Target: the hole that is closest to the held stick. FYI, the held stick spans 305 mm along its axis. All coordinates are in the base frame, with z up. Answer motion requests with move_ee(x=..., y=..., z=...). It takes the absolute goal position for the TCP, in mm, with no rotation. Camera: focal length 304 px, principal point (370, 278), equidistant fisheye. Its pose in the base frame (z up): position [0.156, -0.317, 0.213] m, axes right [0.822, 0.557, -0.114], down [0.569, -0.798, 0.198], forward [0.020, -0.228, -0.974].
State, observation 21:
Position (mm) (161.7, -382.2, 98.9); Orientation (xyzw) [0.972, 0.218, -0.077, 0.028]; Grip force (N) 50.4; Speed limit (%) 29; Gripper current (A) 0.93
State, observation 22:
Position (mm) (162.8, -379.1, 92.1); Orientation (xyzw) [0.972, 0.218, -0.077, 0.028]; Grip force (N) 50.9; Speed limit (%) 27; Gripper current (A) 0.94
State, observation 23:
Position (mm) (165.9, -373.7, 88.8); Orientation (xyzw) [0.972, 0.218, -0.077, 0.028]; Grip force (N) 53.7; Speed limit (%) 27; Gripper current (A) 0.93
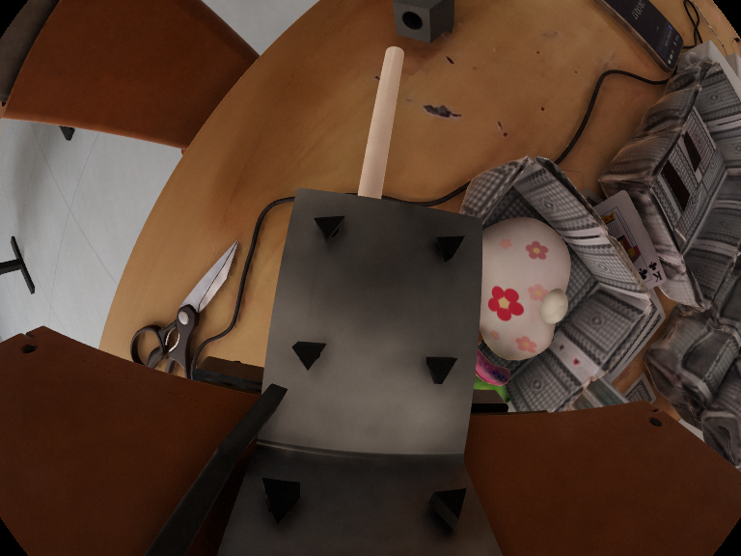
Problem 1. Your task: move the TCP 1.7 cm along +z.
move_ee(x=165.9, y=-373.7, z=105.8)

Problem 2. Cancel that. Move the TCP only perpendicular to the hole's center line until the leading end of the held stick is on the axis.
move_ee(x=157.6, y=-372.9, z=91.3)
